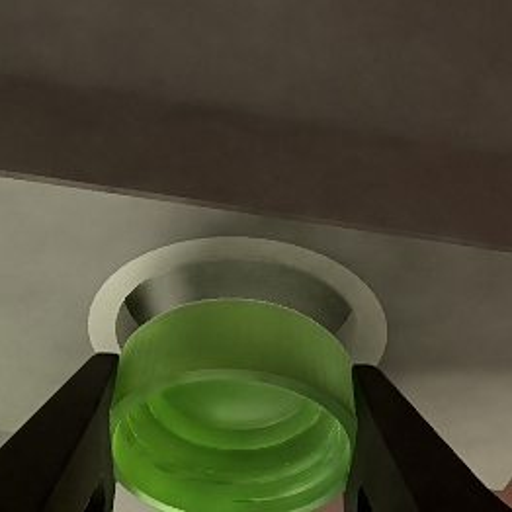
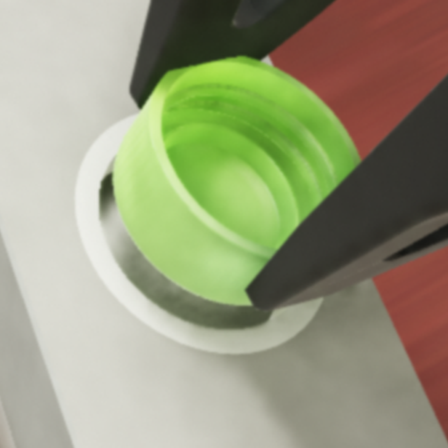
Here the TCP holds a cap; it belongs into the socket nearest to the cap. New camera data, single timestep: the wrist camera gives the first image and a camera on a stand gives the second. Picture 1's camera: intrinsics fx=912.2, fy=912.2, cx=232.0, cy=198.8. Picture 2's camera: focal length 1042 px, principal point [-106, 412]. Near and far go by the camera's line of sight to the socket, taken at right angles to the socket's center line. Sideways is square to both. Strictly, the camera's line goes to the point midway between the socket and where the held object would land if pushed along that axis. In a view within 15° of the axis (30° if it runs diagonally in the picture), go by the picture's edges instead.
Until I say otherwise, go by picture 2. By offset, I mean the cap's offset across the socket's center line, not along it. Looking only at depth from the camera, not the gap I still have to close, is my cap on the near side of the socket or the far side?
It's on the near side.

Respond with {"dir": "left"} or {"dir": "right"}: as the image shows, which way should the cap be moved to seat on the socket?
{"dir": "right"}

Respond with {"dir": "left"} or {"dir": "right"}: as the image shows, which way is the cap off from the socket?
{"dir": "left"}

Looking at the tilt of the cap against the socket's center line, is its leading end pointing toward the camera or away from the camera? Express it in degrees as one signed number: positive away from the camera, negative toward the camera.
-4

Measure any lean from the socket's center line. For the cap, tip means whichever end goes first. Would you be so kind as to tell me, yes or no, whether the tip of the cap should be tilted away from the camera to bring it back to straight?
Yes

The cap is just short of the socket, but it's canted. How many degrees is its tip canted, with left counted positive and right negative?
+2°

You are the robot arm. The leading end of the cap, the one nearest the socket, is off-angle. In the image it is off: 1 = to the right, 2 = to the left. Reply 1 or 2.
2

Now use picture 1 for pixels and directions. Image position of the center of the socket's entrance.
[237, 338]

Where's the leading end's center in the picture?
[235, 373]

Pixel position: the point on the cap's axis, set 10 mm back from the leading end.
[233, 436]

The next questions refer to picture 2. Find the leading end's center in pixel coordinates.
[208, 210]

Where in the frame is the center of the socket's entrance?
[204, 225]

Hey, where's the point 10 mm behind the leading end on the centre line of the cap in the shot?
[249, 166]

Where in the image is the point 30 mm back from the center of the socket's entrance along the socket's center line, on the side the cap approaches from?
[326, 85]

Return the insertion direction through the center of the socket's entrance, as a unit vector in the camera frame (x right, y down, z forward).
[-0.19, 0.37, 0.91]

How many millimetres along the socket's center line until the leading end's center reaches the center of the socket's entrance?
4.4 mm

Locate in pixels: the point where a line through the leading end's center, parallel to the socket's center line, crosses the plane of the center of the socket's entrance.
[194, 227]

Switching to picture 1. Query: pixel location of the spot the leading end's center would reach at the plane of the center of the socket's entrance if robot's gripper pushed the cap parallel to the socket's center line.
[235, 345]
